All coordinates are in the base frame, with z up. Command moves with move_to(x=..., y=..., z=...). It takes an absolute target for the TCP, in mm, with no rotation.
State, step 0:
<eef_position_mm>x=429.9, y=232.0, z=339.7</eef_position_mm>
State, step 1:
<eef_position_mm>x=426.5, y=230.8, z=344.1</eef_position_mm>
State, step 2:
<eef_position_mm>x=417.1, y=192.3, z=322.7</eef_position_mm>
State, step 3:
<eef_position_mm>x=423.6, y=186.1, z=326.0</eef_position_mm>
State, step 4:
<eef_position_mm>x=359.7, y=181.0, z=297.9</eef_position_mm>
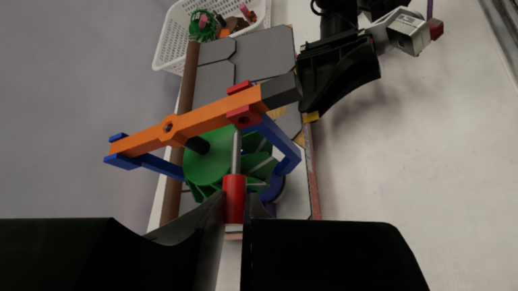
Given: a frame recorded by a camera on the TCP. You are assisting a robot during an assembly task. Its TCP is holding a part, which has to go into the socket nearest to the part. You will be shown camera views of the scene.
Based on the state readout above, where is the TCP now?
x=359.7, y=181.0, z=297.9
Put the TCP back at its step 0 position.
move_to(x=429.9, y=232.0, z=339.7)
